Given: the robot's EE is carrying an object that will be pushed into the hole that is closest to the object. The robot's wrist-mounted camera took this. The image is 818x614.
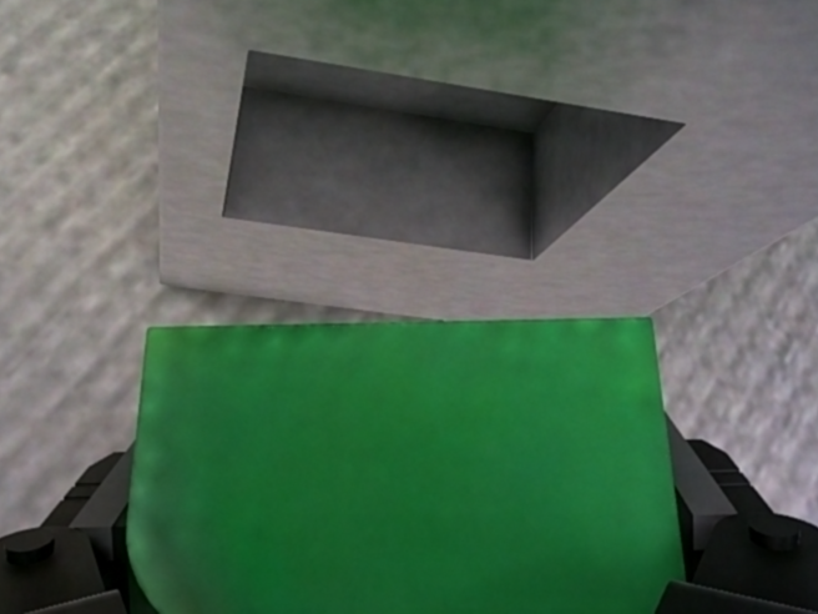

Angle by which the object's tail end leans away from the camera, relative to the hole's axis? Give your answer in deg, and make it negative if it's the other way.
1
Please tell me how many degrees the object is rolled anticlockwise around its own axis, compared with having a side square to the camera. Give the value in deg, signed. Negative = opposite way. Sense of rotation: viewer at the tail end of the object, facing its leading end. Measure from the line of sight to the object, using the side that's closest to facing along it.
2
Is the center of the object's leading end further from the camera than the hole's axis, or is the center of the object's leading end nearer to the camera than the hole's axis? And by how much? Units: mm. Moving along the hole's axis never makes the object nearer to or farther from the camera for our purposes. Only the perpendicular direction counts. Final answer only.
0.5 mm further
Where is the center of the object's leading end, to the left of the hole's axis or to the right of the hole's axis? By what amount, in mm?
0.6 mm left
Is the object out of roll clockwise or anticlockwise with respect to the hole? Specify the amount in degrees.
15 deg anticlockwise
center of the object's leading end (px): (405, 374)
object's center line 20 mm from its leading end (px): (407, 514)
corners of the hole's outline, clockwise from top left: (248, 49), (687, 123), (533, 260), (221, 217)
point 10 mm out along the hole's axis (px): (417, 233)
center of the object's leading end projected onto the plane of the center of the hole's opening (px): (417, 178)
